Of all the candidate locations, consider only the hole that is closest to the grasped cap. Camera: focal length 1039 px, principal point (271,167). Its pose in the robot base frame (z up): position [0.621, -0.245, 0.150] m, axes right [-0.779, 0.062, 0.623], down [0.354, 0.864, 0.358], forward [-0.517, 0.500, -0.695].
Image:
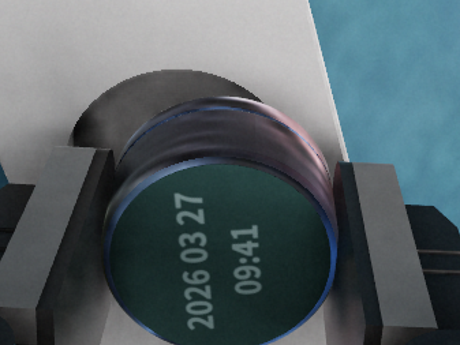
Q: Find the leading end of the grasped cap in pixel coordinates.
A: (222,196)

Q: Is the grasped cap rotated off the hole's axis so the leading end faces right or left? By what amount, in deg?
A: right, 0.6°

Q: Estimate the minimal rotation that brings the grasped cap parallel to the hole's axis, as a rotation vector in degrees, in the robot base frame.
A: [0, -1, 0]

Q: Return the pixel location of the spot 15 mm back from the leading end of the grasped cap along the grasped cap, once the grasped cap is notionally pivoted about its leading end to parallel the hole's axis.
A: (222,258)

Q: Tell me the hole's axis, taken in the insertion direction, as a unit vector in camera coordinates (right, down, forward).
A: [-0.04, -0.46, 0.89]

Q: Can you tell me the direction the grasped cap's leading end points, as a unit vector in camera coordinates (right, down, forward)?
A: [-0.03, -0.47, 0.88]

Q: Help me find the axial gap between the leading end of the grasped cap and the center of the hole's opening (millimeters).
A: 2 mm

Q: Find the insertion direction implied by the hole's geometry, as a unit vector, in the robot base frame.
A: [-0.59, 0.04, -0.81]

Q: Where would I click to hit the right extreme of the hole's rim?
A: (294,180)

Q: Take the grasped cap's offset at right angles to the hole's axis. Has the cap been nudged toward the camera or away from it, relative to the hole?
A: Away from it

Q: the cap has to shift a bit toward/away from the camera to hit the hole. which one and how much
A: toward, 2 mm

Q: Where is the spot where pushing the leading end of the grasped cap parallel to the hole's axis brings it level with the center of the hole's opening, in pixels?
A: (222,188)

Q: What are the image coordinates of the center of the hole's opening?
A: (179,176)

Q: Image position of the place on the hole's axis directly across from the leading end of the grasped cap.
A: (179,183)

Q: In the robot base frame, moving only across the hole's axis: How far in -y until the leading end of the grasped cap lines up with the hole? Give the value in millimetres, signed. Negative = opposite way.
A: 2
